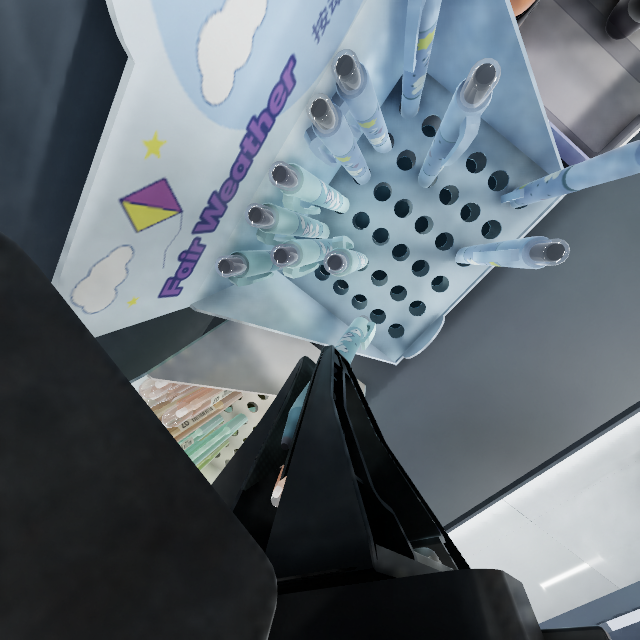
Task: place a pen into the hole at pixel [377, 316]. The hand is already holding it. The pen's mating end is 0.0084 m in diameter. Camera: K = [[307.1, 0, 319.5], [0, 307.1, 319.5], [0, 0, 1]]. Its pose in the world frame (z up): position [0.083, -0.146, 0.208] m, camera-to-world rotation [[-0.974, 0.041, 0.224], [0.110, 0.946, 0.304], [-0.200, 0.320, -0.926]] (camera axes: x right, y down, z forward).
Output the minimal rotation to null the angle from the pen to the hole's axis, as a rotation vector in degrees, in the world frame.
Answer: [-5, -5, 0]

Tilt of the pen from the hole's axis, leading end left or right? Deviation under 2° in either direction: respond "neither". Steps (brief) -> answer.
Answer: Leading end at (363,320)
50 mm back along its center line: (349,342)
If it were straight, that would be at (357,350)
The difference has a component of 8.8 px left
At about 1.85 px/mm, that's 8.8 / 1.85 = 4.8 mm
Its rear end leans asin(4.8 / 50) = 6° that way, so its leading end points right
Final answer: right

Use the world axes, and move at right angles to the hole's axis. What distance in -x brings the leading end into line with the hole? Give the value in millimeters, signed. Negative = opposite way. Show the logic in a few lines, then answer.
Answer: Move right ≈ 9.4 mm, along [-0.98, 0.19, 0.00]
Move away from the camera ≈ -0.4 mm, along [0.19, 0.98, 0.00]
x: 9.4 × -0.98 + -0.4 × 0.19 = -9.3 mm
Final answer: 9.3

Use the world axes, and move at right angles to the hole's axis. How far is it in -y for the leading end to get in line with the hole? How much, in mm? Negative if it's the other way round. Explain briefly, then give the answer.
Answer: Move right ≈ 9.4 mm, along [-0.98, 0.19, 0.00]
Move away from the camera ≈ -0.4 mm, along [0.19, 0.98, 0.00]
y: 9.4 × 0.19 + -0.4 × 0.98 = 1.4 mm
Final answer: -1.4

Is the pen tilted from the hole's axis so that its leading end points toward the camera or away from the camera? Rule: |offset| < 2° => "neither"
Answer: away

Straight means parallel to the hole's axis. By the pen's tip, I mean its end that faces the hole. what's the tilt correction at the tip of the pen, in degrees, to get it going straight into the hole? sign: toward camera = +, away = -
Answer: +4°

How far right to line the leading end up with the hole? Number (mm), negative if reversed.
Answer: 9.4

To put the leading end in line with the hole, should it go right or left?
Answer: right
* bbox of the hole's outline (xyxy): [369, 308, 386, 324]
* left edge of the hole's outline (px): (369,315)
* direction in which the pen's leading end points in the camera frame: [0.29, -0.24, 0.93]
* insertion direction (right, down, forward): [0.20, -0.32, 0.93]
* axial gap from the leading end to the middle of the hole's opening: 11.8 mm
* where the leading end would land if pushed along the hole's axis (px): (364,315)
